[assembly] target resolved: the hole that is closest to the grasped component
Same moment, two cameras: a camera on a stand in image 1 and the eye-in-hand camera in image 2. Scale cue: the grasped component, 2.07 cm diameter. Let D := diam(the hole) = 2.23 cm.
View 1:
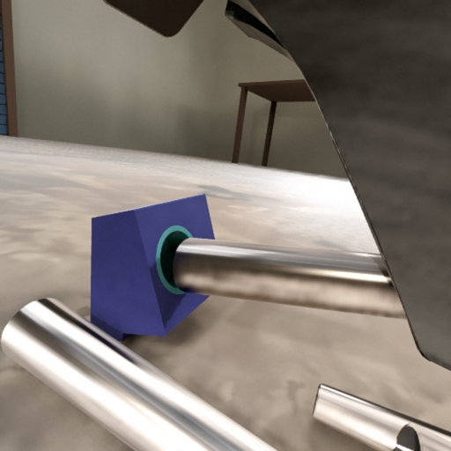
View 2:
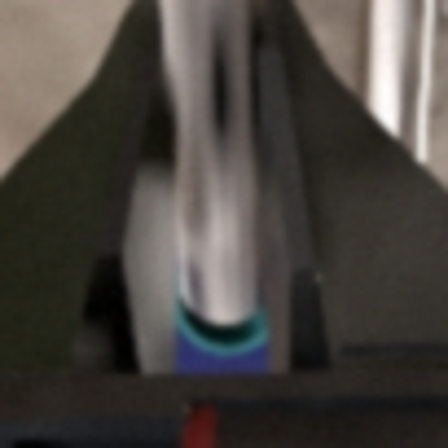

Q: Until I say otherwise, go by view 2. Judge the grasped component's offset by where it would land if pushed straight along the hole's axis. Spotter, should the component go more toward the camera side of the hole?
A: Yes

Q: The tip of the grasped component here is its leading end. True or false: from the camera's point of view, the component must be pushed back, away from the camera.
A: False

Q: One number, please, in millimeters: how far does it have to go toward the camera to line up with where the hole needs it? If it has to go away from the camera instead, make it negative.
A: +2.5 mm

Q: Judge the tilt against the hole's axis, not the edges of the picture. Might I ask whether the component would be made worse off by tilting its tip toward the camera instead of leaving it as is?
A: Yes

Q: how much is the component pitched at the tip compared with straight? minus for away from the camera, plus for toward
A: +6°

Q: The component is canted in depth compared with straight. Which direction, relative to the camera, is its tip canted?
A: Toward the camera

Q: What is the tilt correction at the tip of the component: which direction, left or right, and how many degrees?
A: Right, 6°

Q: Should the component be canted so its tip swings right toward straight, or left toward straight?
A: Right
